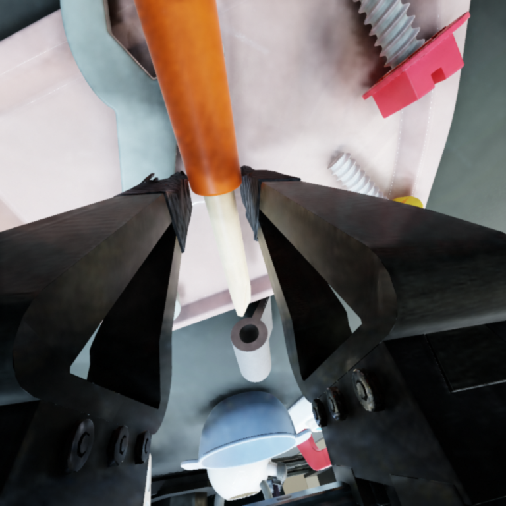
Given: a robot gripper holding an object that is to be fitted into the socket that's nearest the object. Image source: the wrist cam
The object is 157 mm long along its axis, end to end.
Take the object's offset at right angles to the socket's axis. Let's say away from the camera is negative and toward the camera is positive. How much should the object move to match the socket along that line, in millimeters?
+2.7 mm
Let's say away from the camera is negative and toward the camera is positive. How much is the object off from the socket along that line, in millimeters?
-2.7 mm
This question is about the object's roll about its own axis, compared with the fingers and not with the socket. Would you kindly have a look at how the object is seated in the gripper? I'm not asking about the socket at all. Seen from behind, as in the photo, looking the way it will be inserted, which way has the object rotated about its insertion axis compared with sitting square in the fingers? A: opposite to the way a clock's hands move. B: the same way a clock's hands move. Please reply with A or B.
B
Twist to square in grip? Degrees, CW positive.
-30°
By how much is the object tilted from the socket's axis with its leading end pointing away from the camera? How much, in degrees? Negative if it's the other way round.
1
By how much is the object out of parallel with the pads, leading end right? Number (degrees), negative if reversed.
7
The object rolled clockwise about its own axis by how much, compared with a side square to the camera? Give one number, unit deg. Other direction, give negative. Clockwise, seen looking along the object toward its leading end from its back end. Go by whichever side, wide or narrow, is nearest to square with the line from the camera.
33
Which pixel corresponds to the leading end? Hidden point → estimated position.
(244, 308)
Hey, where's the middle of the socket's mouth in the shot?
(249, 333)
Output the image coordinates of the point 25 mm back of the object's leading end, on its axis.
(238, 279)
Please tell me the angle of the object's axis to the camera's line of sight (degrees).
37
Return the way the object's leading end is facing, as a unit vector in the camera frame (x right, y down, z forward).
[0.11, 0.77, 0.63]
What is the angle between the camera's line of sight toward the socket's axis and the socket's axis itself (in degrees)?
32
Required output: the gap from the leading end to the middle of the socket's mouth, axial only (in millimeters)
23.8
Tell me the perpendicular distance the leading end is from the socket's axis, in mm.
2.7
